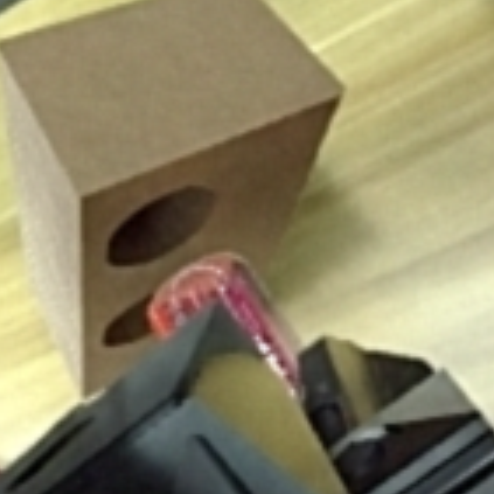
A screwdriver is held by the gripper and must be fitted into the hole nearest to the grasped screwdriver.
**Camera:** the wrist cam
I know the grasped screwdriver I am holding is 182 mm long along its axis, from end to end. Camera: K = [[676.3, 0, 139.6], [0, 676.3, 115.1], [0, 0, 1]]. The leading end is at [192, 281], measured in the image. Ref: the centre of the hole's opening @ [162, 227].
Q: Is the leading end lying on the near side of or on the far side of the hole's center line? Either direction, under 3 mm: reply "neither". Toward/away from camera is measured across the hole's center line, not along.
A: neither
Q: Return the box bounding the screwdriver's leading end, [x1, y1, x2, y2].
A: [145, 248, 237, 312]
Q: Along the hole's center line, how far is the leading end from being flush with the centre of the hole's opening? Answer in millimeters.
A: 13.8 mm
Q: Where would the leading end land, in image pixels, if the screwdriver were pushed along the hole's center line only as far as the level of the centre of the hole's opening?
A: [158, 226]
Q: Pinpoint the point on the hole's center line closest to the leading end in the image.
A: [196, 282]
